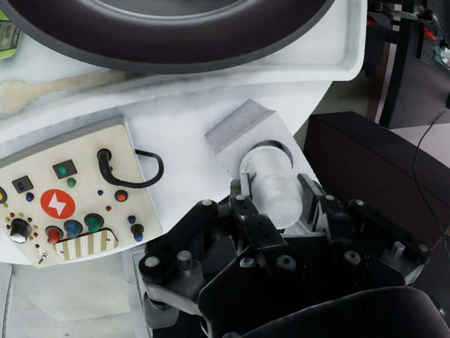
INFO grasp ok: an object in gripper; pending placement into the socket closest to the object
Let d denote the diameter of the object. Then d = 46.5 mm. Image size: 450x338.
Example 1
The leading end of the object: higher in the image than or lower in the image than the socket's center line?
lower
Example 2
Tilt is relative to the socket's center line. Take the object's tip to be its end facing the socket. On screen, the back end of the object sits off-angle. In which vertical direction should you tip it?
Up
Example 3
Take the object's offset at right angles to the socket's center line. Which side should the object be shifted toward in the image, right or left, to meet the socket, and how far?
Right, 4 mm
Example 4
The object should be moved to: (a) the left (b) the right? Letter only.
b
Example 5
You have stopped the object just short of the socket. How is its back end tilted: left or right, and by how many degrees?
Left, 5.6°
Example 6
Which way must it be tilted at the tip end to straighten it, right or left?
left
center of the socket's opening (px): [268, 165]
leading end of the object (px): [265, 170]
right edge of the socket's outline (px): [293, 165]
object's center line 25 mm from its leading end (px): [270, 182]
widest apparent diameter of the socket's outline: 52 px
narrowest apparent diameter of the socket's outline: 48 px
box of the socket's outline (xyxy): [243, 140, 293, 190]
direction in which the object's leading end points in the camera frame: [0.02, -0.36, 0.93]
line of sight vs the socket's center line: 22.6°
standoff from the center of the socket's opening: 6 mm
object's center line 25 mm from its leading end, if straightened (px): [273, 180]
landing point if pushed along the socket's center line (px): [264, 168]
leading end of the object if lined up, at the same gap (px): [270, 167]
